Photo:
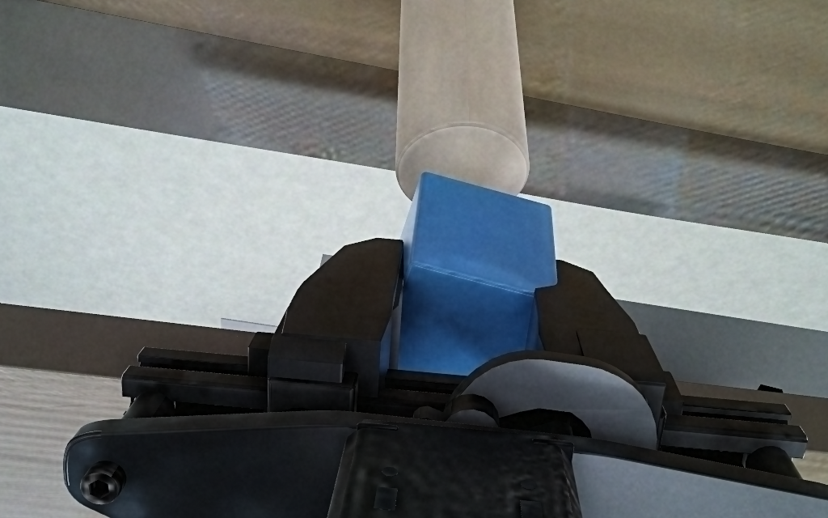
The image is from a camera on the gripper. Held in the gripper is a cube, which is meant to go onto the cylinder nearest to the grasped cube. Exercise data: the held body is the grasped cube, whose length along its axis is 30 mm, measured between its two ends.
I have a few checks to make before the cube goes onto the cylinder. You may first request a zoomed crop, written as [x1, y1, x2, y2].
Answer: [260, 0, 630, 370]
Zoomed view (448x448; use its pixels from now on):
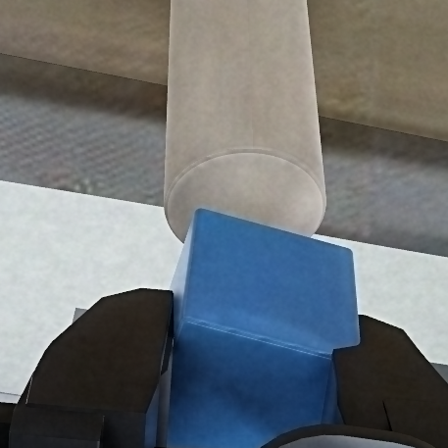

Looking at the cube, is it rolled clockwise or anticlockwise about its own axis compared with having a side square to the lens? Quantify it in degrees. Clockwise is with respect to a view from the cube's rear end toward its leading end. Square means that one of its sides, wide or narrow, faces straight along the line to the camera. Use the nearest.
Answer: Clockwise, 15°

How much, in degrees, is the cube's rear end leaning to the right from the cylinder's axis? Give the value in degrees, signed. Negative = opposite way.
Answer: -3

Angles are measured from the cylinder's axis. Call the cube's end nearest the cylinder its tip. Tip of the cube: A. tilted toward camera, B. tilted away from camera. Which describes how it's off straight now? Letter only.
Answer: B

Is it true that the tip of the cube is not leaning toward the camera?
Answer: Yes
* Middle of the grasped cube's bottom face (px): [250, 293]
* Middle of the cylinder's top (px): [244, 211]
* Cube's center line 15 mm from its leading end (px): [247, 348]
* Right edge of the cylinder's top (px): [326, 208]
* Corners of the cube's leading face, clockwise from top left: [196, 204], [354, 248], [298, 372], [153, 335]
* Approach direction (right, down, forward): [0.01, -0.77, 0.63]
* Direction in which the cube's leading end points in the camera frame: [0.08, -0.60, 0.79]
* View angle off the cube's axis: 36°
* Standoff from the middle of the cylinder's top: 20 mm
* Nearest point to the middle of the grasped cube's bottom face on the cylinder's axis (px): [247, 293]
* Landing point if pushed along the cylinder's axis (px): [247, 211]
